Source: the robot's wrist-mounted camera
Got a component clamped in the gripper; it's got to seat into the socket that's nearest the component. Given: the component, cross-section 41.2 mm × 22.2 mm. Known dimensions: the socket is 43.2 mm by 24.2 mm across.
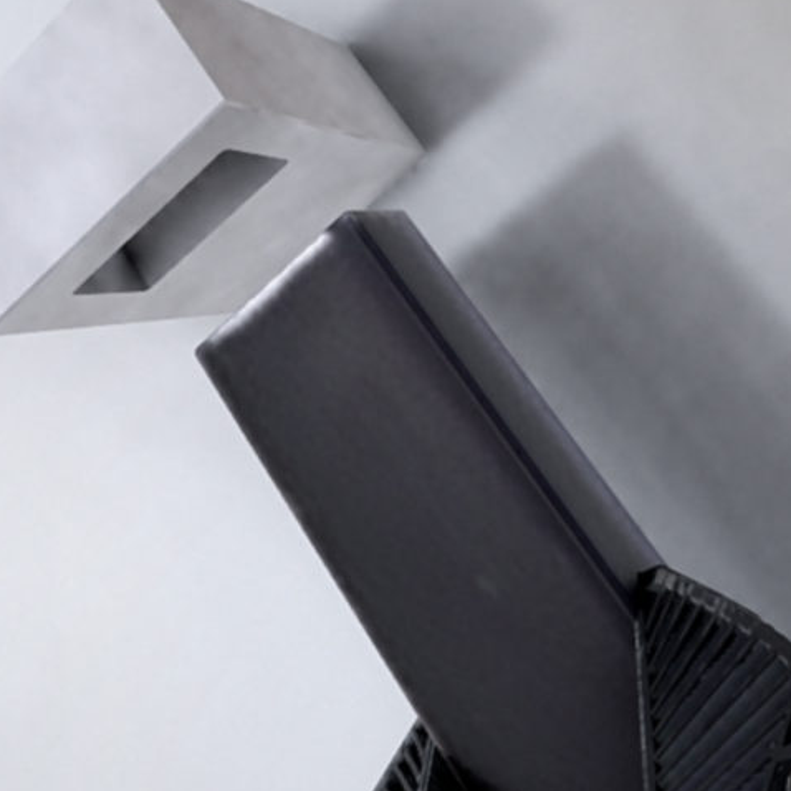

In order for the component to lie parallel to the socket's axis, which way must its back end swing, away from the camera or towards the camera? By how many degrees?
0°
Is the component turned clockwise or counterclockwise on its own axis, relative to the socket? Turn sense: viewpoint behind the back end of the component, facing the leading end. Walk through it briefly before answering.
Across its leading end, its midline runs from (225, 344) to (376, 206)
Matched to the socket, that would run from (220, 344) to (380, 206)
So it's rolled about 4° counterclockwise
=> Counterclockwise
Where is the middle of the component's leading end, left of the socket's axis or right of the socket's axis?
Right
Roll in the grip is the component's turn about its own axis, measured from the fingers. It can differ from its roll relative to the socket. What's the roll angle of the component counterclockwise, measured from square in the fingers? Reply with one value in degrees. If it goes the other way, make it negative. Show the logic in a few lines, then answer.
Across its leading end, its midline runs from (225, 344) to (376, 206)
Square in the fingers, that would run from (226, 343) to (375, 206)
So it's rolled about 1° clockwise
=> -1
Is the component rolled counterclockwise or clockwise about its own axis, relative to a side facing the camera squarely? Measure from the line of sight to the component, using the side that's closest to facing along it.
Counterclockwise
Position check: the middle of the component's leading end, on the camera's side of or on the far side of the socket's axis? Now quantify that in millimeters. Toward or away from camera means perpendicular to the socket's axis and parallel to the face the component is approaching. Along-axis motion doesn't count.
Camera's side, 5.9 mm
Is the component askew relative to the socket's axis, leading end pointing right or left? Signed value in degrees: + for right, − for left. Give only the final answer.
-1
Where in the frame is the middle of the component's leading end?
(297, 278)
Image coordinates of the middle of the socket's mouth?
(182, 226)
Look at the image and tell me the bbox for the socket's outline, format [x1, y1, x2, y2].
[69, 148, 291, 295]
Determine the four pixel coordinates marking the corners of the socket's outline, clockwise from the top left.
(69, 295), (224, 148), (291, 160), (147, 291)
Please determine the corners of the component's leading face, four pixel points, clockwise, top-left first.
(189, 352), (346, 207), (403, 205), (257, 336)
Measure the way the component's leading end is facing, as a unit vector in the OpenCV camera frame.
[-0.55, -0.77, 0.32]
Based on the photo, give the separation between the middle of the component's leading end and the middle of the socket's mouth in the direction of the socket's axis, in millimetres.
22.8 mm
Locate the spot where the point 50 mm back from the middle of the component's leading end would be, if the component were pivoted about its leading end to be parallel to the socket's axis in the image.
(460, 523)
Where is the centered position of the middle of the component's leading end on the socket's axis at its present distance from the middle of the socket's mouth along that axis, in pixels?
(243, 323)
